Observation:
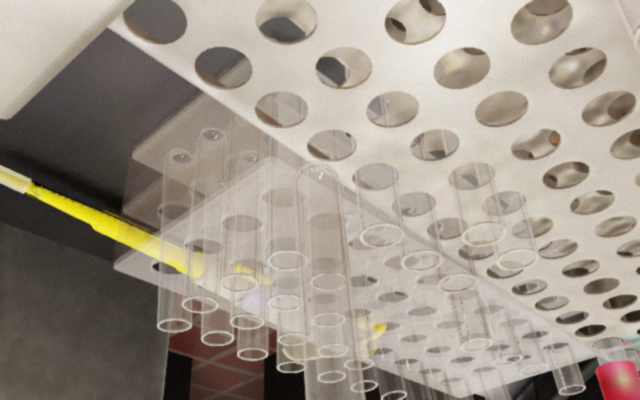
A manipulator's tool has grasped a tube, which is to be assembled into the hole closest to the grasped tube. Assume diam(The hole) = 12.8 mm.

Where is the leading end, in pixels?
[314, 166]
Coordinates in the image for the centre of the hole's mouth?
[331, 146]
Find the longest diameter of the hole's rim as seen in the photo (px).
50 px
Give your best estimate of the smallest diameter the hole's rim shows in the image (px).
32 px
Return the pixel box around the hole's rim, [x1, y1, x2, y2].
[306, 129, 356, 161]
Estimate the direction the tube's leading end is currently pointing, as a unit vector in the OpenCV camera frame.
[-0.08, -0.81, 0.58]
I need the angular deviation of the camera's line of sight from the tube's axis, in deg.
52°
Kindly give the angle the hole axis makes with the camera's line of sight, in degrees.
50°
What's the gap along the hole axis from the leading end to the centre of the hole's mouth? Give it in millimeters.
8.9 mm
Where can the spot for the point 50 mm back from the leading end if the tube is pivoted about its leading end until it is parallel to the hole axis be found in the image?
[322, 362]
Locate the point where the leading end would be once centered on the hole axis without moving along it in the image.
[333, 173]
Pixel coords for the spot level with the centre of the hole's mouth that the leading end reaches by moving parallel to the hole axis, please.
[313, 139]
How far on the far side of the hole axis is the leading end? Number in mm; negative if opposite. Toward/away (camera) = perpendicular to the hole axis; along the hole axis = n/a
-3.2
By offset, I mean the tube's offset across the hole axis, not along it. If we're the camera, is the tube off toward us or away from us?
toward us
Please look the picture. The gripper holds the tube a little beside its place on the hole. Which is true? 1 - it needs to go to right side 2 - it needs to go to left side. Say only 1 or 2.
1
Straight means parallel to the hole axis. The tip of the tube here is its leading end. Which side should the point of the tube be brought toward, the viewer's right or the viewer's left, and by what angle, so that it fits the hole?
The viewer's right, 2°
